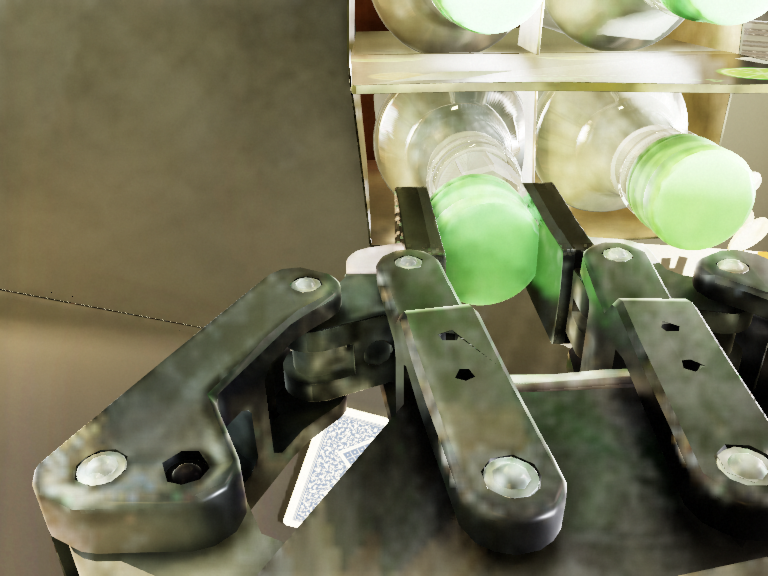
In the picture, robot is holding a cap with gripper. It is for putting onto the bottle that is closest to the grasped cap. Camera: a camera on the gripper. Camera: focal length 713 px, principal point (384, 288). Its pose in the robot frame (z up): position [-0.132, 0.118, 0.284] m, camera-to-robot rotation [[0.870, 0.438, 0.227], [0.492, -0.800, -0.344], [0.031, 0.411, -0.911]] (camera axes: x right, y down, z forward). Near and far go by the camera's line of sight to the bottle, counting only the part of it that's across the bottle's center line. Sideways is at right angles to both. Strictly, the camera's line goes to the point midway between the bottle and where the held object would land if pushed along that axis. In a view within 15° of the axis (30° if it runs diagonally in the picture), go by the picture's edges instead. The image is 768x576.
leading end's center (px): (472, 223)
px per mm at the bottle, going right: 4.3
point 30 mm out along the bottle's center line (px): (510, 252)
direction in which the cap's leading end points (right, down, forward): [-0.06, -0.49, 0.87]
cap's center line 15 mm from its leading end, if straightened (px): (482, 246)
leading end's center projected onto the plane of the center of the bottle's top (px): (471, 219)

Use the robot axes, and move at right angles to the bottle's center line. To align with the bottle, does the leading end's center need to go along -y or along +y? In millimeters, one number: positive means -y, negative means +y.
-4.6

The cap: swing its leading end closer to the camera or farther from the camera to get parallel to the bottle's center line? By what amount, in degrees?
farther, 5°

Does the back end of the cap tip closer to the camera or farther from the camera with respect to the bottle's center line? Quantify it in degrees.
farther, 5°

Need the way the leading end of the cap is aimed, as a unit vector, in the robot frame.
[-0.07, 0.06, -1.00]

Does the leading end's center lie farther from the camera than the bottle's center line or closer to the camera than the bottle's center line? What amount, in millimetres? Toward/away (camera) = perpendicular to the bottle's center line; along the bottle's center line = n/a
farther, 1.4 mm

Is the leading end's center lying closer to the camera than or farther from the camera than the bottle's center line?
farther

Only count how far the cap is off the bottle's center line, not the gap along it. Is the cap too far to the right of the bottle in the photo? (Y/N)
N

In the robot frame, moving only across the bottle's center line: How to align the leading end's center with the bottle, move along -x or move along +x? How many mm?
+x, 1.4 mm
